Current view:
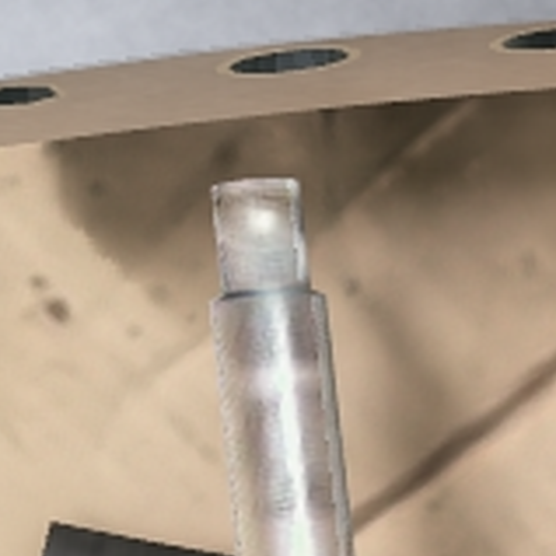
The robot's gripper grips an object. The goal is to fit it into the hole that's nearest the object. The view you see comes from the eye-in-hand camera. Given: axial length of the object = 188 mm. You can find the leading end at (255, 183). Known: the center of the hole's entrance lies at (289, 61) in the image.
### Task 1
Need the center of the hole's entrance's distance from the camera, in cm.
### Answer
13.0 cm
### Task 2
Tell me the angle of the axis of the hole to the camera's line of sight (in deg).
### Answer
76
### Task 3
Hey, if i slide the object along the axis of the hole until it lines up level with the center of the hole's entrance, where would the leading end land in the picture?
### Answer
(242, 69)
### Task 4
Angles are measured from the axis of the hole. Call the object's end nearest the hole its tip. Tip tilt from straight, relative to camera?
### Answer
4° away from the camera.
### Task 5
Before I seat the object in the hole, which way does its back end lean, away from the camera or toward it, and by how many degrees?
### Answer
Toward the camera, by 4 degrees.
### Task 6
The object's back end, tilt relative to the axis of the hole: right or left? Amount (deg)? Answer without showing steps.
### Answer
0°
